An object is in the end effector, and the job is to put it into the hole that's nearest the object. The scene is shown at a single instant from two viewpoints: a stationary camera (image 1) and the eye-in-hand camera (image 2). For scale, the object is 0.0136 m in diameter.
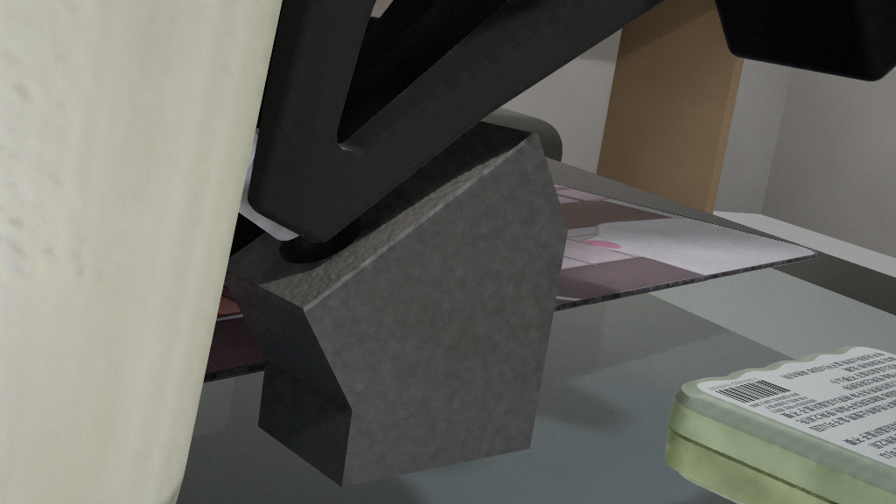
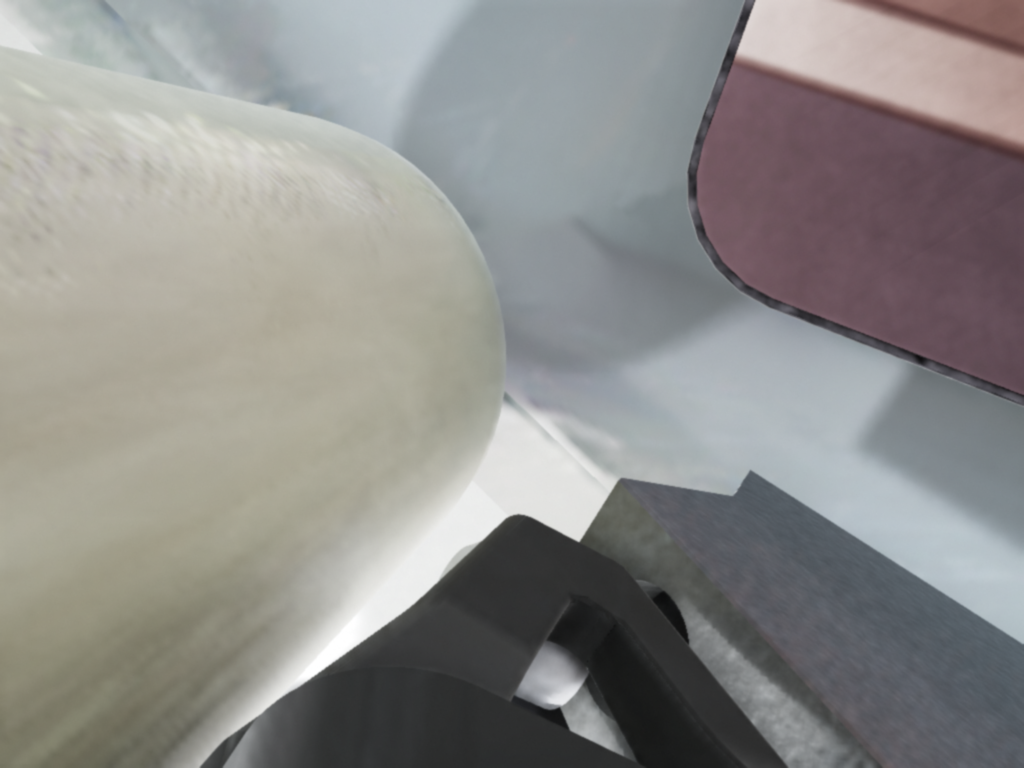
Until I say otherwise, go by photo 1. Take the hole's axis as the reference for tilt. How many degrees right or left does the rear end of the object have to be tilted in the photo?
25° right.
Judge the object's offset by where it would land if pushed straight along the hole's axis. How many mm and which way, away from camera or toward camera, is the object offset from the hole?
1.6 mm toward the camera.
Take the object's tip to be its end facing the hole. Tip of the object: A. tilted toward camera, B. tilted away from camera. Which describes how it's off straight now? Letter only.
B
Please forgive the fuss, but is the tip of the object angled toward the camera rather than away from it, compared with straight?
No
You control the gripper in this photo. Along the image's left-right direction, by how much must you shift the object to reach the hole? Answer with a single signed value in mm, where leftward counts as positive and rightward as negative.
-1.2 mm
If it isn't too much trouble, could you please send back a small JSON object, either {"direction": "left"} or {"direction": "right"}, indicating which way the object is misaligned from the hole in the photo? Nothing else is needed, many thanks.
{"direction": "left"}
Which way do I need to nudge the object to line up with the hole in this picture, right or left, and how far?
Right, 1.2 mm
